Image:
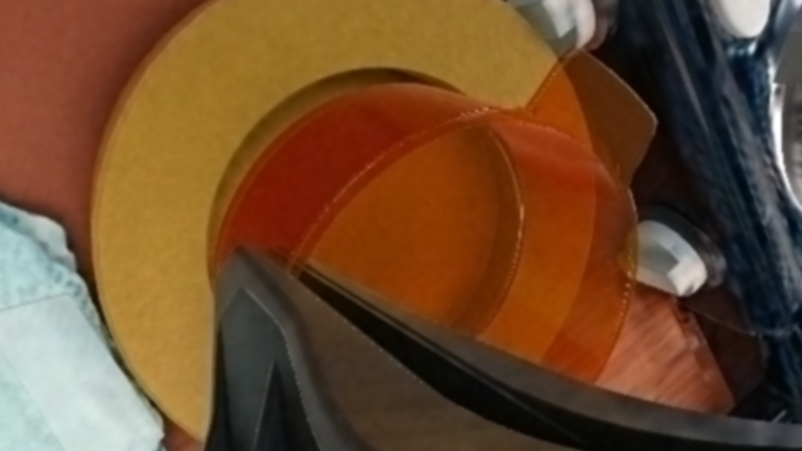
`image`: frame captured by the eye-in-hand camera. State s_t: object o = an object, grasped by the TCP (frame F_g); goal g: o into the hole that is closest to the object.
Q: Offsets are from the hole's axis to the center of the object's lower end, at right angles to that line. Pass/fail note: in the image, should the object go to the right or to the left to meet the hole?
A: To the right
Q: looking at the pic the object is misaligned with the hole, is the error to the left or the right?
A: to the left
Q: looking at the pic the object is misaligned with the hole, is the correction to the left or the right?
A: to the right
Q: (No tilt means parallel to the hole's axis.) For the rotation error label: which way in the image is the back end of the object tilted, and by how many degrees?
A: Right, 7°
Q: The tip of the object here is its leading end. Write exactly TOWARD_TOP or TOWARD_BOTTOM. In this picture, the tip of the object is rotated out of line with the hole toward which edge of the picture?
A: TOWARD_TOP
